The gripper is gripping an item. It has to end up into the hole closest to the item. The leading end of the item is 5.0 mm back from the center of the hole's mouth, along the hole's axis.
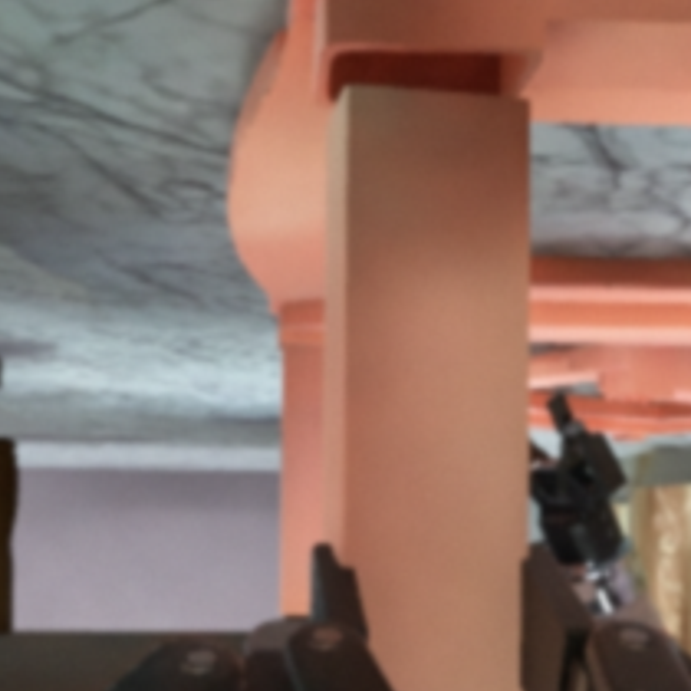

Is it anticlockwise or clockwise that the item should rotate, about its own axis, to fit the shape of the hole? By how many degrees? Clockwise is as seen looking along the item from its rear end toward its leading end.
6.6° anticlockwise
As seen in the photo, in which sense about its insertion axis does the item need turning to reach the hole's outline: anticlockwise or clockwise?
anticlockwise
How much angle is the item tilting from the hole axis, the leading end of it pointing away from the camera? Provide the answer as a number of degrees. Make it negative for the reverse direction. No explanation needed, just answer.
-0.1
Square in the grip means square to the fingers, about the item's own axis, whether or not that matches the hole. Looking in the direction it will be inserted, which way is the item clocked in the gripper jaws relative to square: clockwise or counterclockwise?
Clockwise
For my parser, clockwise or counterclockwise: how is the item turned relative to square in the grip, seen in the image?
clockwise
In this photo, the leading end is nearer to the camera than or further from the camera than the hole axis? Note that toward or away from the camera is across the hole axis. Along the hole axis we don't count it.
further
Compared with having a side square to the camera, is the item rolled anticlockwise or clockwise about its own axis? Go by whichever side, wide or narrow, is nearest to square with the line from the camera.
clockwise
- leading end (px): (424, 115)
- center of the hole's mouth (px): (423, 79)
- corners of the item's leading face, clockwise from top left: (345, 83), (533, 98), (492, 143), (324, 131)
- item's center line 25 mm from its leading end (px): (423, 242)
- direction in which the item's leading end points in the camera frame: [0.01, -1.00, 0.02]
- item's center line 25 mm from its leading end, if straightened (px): (423, 242)
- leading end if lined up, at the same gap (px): (423, 105)
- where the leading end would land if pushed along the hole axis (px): (424, 90)
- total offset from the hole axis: 4.4 mm
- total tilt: 0.2°
